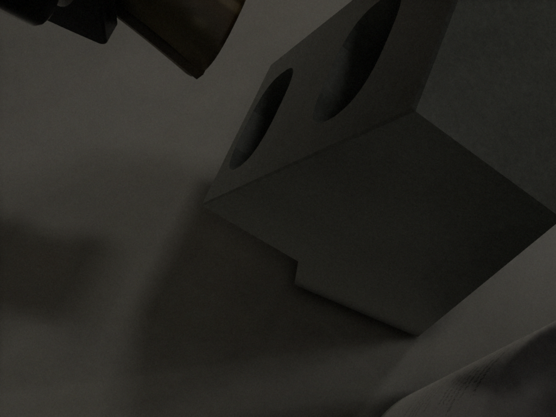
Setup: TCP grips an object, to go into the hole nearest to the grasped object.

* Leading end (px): [223, 32]
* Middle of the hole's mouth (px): [260, 118]
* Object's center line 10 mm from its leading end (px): [194, 12]
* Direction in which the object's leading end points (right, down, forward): [0.79, 0.48, 0.39]
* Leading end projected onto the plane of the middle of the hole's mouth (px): [294, 81]

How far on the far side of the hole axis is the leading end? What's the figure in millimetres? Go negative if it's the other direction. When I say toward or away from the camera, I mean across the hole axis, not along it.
-10

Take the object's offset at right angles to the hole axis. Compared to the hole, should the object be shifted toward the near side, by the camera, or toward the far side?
Toward the far side, 10 mm.

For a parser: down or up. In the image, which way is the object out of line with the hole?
up

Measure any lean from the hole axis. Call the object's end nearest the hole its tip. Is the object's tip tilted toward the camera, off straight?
No.

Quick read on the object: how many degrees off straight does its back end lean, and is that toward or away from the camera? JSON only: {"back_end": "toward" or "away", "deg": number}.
{"back_end": "toward", "deg": 4.0}
